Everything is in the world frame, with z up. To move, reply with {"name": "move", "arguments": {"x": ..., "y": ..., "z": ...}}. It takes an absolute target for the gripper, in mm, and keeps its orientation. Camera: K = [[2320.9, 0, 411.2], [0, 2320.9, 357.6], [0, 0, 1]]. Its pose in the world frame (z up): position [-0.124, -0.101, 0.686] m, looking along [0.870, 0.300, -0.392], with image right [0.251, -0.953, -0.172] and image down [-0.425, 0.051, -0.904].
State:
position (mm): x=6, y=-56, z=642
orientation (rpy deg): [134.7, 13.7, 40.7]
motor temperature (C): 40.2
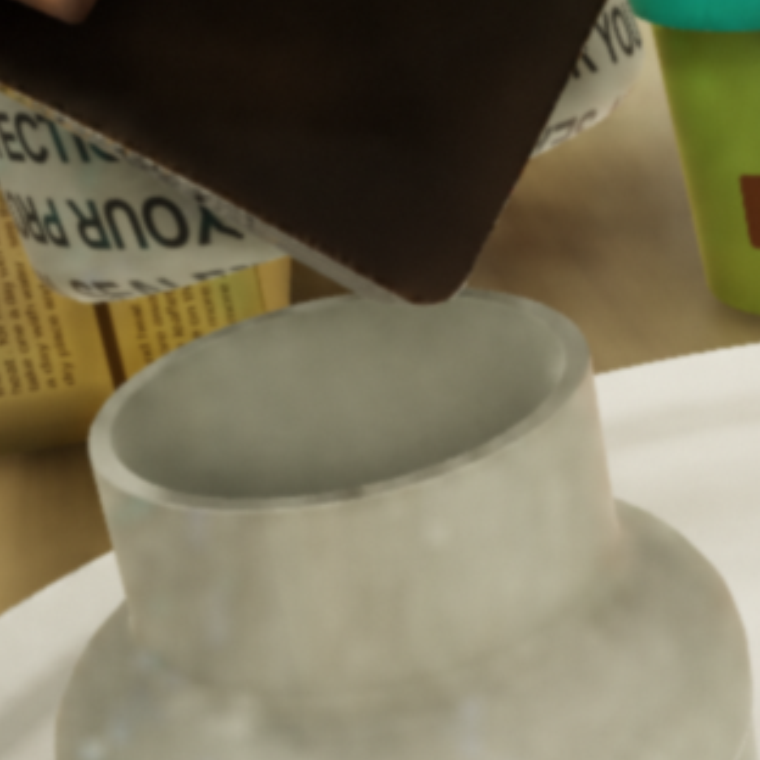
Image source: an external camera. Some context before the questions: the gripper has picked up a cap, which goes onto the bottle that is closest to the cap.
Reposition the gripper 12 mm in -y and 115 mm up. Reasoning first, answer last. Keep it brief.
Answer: Now at x=6, y=-56, z=642
Move by x=0, y=-12, z=115
x: 6 + 0 = 6
y: -56 - 12 = -68
z: 642 + 115 = 757
Final answer: {"name": "move", "arguments": {"x": 6, "y": -68, "z": 757}}

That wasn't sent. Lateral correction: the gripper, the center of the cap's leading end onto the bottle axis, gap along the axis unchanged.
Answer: {"name": "move", "arguments": {"x": 3, "y": -54, "z": 642}}
